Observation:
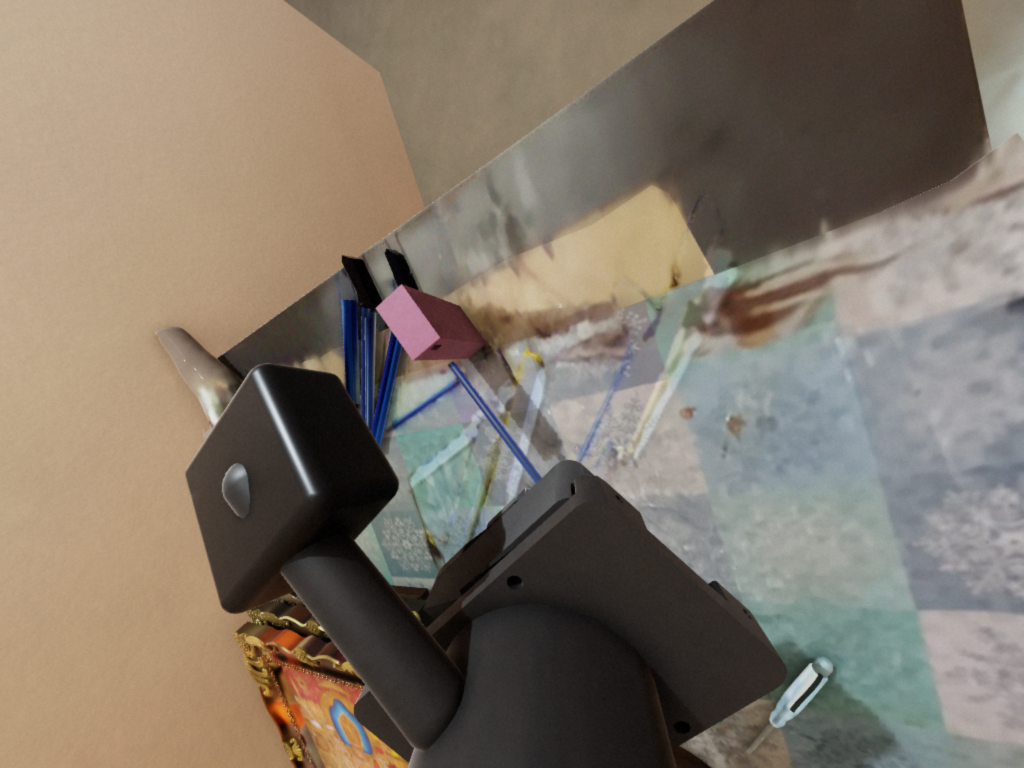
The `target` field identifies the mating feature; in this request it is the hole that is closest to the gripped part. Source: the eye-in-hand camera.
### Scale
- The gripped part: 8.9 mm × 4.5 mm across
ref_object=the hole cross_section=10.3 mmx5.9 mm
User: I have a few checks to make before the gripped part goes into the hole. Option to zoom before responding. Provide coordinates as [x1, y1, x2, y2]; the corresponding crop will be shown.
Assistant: [390, 310, 490, 410]
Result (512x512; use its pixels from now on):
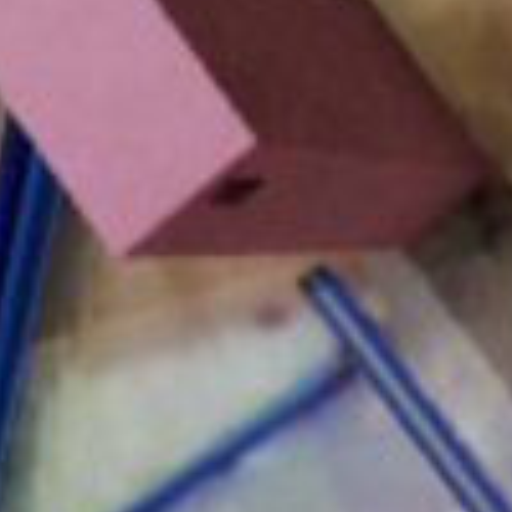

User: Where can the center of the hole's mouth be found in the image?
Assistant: (235, 191)

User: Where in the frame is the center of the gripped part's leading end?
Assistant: (321, 284)

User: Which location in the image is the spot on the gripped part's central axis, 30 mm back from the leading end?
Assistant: (439, 441)

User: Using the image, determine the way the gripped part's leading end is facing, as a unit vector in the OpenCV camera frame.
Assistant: [-0.57, -0.69, 0.45]

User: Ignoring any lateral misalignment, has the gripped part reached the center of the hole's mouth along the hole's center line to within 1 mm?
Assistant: no

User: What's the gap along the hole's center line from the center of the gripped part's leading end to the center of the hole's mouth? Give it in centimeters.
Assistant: 1.47 cm

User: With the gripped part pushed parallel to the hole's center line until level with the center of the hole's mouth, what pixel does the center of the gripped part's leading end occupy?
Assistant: (259, 196)

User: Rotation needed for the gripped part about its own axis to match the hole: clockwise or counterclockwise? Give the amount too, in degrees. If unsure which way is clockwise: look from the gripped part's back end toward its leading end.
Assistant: Unclear from this view: somewhere between 0 degrees and 36 degrees counterclockwise. A closer look or another angle would help.

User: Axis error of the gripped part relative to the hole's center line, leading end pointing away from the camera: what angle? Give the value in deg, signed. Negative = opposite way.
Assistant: 23

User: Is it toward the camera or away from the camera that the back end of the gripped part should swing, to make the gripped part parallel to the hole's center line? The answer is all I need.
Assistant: away

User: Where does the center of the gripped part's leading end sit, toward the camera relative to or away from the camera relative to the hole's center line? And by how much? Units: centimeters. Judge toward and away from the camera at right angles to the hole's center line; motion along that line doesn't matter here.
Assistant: Hard to tell from this view: probably between 0.00 cm and 1.00 cm away. A closer look or another angle would help.

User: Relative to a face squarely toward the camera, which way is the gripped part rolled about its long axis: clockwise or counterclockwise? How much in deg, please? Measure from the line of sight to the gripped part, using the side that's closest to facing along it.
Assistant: Can't tell exactly from this view: probably between 24 degrees clockwise and 12 degrees counterclockwise. I'd look again from closer, or from another side.
